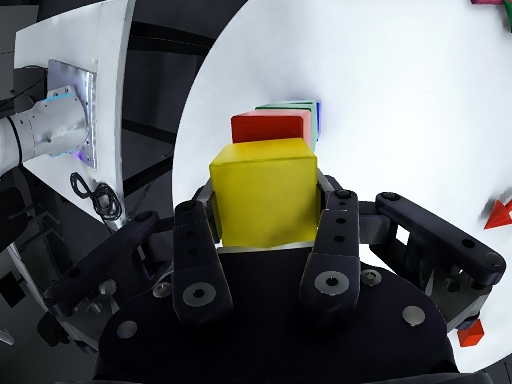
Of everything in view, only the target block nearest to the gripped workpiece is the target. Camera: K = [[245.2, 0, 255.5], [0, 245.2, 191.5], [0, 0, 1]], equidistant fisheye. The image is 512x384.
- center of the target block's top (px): (266,151)
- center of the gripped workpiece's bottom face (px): (266,177)
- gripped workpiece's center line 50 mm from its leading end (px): (268,211)
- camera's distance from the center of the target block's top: 16.7 cm
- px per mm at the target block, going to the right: 1.4
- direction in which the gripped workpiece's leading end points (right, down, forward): [0.03, -0.38, 0.92]
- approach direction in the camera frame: [0.32, -0.41, 0.86]
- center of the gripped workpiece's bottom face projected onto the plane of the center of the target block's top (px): (270,172)
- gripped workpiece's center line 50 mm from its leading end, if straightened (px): (238,213)
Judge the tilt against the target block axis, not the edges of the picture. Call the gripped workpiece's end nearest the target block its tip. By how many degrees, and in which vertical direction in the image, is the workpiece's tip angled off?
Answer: 3° down
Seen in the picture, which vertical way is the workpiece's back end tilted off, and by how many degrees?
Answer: Up, 3°
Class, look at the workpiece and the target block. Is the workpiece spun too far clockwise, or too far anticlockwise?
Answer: anticlockwise
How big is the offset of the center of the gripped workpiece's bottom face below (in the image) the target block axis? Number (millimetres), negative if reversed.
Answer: 14.7
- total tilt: 17°
